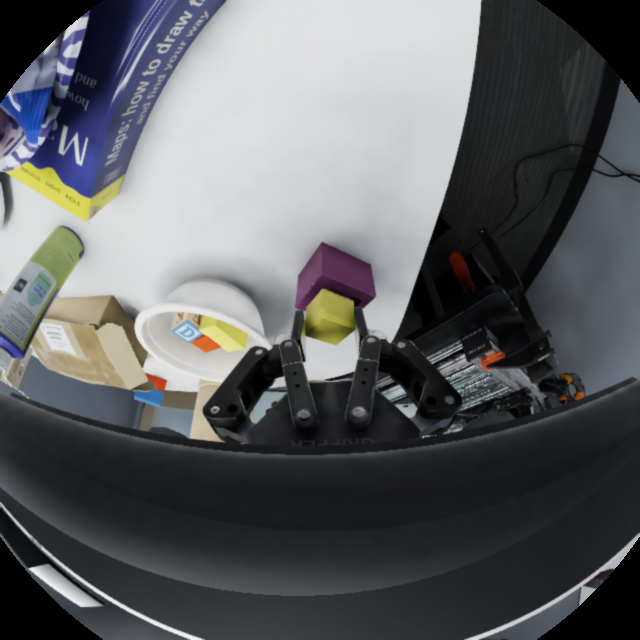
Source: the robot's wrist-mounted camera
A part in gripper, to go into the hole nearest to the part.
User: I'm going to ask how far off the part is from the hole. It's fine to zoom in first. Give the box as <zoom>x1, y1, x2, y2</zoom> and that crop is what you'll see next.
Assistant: <zoom>270, 250, 410, 390</zoom>
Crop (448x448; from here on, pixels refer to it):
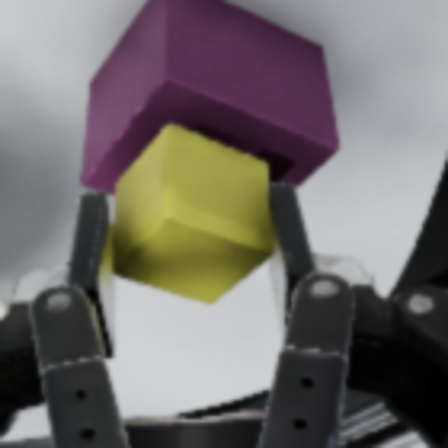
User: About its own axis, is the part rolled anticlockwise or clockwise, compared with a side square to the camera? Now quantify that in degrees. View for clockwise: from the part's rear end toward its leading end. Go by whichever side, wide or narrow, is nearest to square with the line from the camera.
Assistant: 31° clockwise
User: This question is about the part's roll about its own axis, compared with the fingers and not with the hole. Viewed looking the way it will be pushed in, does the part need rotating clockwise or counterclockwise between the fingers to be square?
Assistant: counterclockwise
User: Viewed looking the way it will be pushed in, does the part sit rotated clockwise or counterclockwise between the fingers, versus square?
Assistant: clockwise
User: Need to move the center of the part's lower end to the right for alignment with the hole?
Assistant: Yes
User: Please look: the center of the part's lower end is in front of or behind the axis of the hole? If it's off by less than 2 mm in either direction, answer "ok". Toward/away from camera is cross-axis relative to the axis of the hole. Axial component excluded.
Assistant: In front
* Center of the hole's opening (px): (218, 174)
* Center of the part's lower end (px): (191, 172)
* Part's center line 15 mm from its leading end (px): (190, 220)
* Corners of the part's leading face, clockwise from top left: (168, 119), (270, 161), (210, 217), (114, 182)
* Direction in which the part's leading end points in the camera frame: [0.02, -0.81, 0.58]
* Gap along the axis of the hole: 7.3 mm
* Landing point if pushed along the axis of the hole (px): (190, 149)
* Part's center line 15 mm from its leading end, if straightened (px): (191, 220)
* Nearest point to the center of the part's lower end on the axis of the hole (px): (219, 196)
